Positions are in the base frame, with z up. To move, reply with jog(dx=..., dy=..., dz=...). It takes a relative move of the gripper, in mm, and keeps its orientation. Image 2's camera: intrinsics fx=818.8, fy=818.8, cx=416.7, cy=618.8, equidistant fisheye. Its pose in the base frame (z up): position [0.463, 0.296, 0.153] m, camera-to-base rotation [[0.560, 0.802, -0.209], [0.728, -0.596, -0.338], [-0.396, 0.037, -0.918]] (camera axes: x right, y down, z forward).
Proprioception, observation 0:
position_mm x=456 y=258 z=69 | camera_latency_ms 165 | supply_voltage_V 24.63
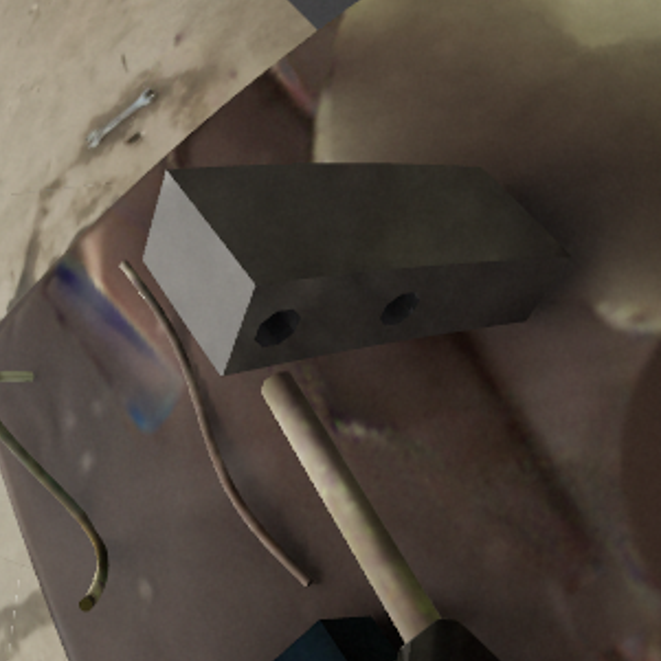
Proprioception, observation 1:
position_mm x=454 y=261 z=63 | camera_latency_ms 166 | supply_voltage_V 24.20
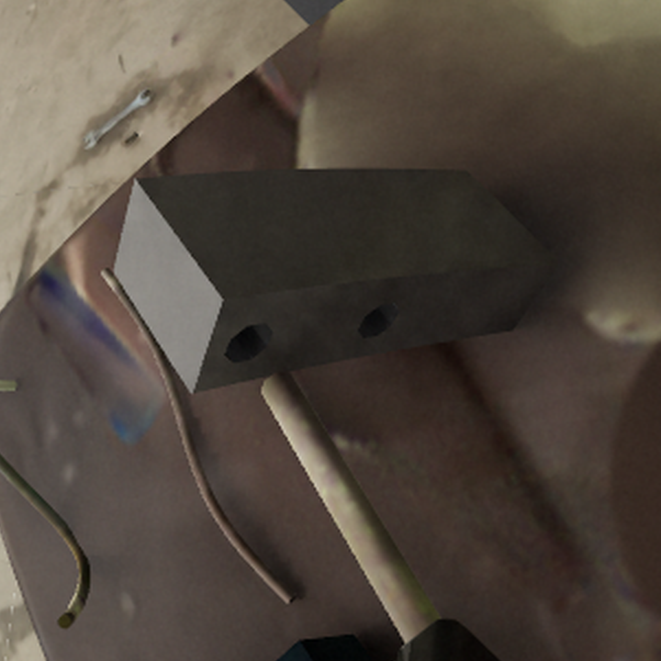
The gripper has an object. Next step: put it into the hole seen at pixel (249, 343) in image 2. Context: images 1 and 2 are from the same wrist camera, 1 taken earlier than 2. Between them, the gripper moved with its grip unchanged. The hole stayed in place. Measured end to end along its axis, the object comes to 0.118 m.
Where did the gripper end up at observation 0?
x=456 y=258 z=69
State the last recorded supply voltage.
24.20 V
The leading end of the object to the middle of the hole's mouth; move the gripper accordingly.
jog(dx=-3, dy=3, dz=8)
